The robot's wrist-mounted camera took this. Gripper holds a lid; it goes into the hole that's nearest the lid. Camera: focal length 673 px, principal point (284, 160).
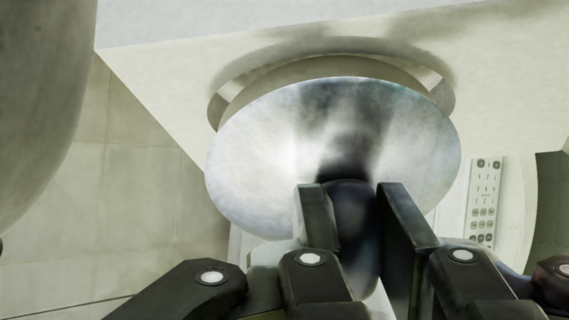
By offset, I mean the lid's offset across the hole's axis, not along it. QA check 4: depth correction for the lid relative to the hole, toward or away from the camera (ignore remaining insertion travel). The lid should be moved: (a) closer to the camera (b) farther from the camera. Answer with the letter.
b
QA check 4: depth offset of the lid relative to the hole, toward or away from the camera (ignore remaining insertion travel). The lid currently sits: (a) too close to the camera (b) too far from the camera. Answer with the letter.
a
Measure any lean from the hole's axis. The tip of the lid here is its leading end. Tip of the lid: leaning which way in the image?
Left
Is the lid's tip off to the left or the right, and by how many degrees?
The left, 3.2°
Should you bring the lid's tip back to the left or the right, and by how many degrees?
The right, 3.2°
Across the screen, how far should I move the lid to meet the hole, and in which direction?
1.0 mm to the right
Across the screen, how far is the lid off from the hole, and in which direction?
1.0 mm to the left
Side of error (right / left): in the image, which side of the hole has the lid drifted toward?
Left
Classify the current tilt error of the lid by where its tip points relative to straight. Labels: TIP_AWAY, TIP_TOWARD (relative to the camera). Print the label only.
TIP_AWAY
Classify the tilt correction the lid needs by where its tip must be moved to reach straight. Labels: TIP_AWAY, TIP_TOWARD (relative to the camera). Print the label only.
TIP_TOWARD
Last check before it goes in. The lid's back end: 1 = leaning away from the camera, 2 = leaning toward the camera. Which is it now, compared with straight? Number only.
2
